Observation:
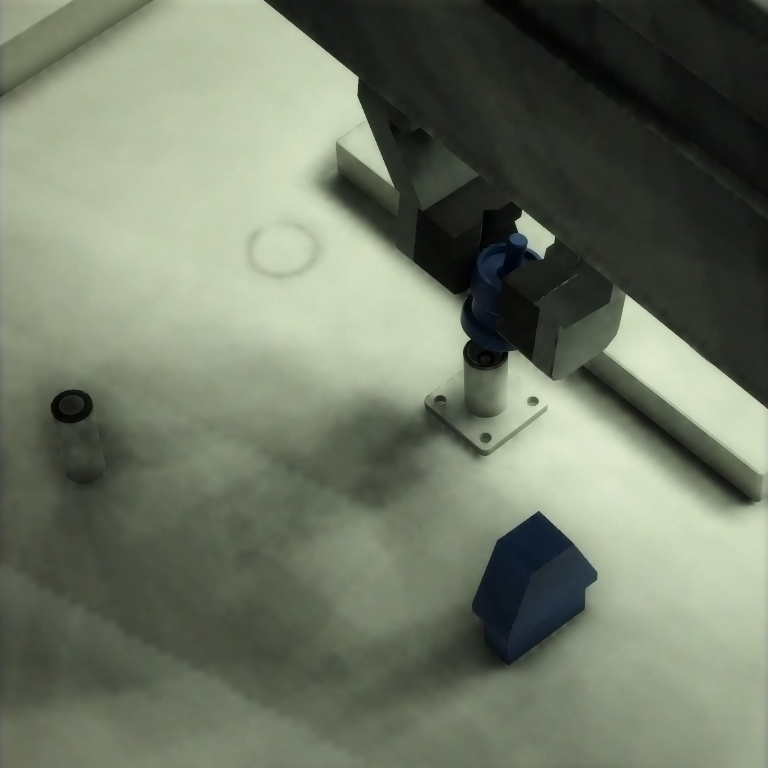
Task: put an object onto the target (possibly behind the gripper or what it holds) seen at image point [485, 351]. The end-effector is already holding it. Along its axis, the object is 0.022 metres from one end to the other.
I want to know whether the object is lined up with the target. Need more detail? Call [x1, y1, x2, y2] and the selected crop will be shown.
[400, 200, 590, 390]
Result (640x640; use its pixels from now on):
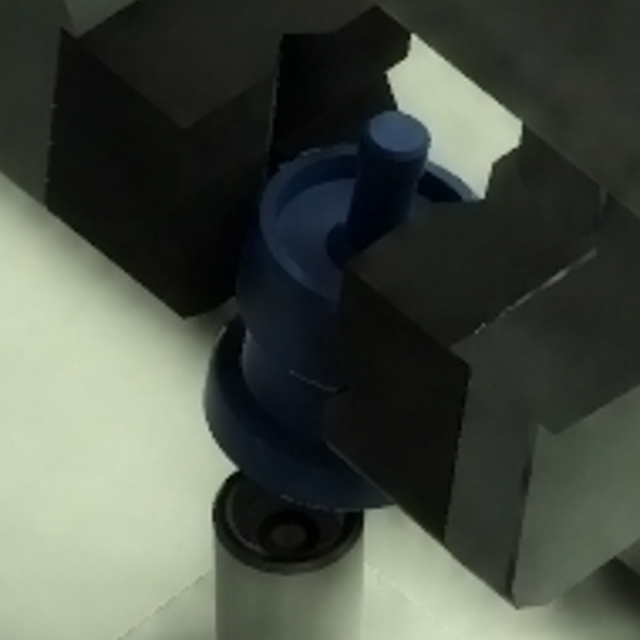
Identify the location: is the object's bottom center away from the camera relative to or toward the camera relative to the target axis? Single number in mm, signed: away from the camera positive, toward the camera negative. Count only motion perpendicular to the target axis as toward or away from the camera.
4.6
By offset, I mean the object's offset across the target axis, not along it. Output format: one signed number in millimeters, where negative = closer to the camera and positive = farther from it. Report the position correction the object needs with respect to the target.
-4.6
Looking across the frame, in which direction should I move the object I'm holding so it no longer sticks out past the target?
To the left.
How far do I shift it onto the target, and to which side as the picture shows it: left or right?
2.5 mm to the left
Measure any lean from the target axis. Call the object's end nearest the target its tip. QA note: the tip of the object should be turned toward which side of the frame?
Right
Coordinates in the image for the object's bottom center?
(333, 419)
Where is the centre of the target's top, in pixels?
(288, 508)
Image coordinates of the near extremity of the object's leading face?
(336, 517)
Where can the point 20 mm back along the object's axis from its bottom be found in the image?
(390, 163)
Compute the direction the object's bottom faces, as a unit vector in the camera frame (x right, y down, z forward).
[-0.12, 0.67, 0.73]
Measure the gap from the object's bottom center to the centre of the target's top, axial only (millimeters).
2.1 mm
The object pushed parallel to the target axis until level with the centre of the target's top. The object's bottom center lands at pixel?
(333, 443)
